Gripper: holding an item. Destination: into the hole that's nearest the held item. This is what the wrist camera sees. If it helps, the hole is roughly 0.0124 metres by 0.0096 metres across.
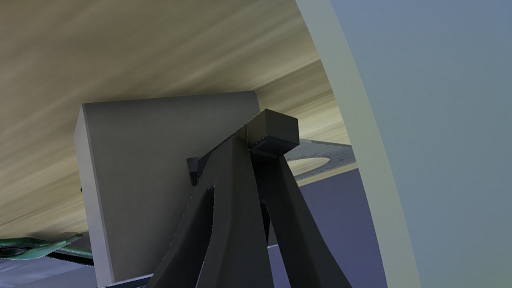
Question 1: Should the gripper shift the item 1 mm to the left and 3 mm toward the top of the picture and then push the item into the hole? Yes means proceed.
No. Tilt the item's tail end 11 degrees to the left and 8 degrees toward the bottom of the picture, pivoting on its leading end. Roll it 17 degrees anticlockwise, as seen from its tail end. Then make that move, and guide it straight in.

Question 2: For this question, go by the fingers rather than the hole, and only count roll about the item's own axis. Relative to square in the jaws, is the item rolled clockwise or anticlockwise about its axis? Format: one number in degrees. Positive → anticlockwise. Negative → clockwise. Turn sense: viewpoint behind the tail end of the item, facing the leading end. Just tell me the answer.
6
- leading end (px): [211, 175]
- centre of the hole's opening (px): [206, 169]
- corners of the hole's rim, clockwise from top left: [186, 158], [220, 153], [226, 180], [192, 186]
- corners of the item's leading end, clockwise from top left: [196, 160], [226, 167], [226, 190], [196, 184]
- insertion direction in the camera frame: [-0.40, 0.30, 0.87]
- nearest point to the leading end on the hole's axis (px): [210, 166]
